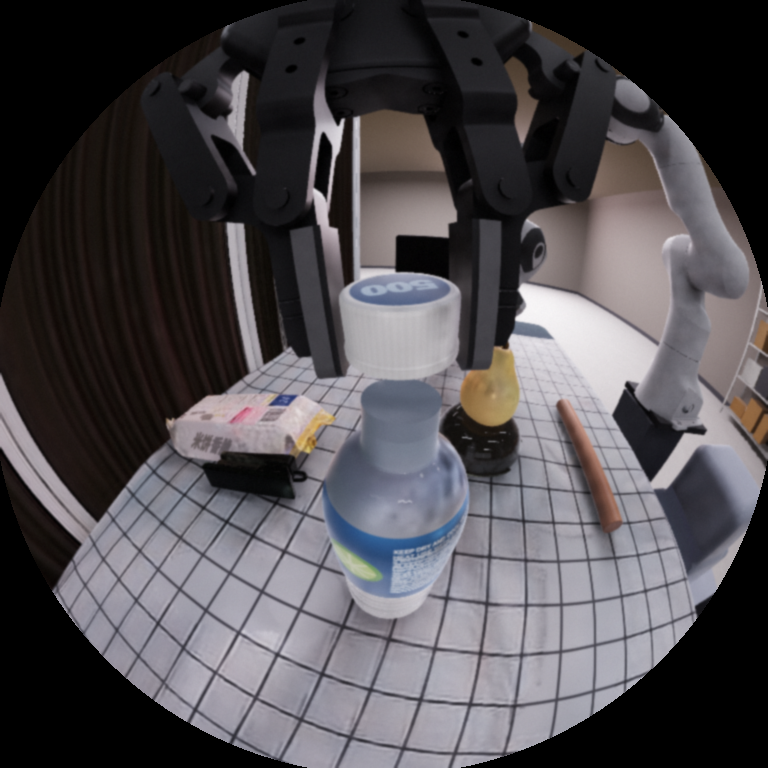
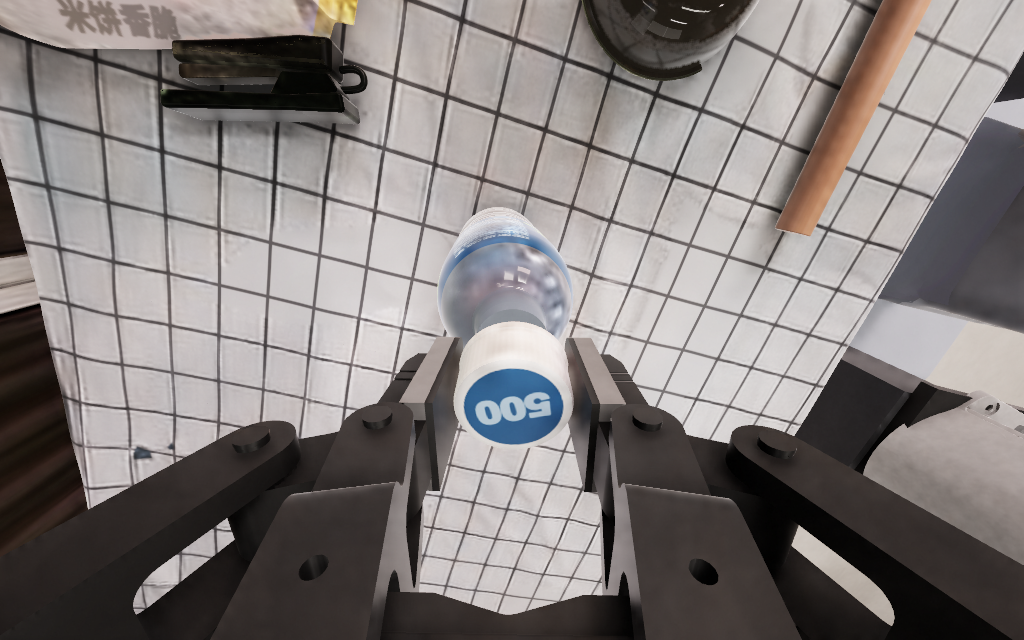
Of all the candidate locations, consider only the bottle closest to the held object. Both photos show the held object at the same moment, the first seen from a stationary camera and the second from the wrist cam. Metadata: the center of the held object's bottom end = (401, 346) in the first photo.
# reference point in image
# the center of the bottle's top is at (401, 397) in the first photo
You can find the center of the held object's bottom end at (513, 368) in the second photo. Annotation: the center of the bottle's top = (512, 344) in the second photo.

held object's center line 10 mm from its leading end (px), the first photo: (400, 312)
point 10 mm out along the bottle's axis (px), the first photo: (402, 369)
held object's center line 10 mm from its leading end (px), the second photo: (513, 390)
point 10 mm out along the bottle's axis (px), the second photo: (514, 358)
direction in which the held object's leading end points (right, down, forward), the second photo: [0.01, -0.47, 0.88]
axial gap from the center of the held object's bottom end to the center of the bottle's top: 17 mm
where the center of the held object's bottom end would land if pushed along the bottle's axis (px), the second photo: (510, 343)
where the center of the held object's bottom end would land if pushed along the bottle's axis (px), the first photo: (399, 397)
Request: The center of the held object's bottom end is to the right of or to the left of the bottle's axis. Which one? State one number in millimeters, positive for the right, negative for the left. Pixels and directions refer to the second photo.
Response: -1
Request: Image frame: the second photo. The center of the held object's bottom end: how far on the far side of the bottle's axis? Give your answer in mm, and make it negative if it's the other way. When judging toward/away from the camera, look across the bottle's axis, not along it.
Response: 0
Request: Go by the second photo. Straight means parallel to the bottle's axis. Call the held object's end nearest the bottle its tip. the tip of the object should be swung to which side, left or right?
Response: left
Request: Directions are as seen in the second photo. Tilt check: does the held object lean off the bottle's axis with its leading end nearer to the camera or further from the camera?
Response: nearer
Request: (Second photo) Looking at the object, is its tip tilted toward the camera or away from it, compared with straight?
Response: toward
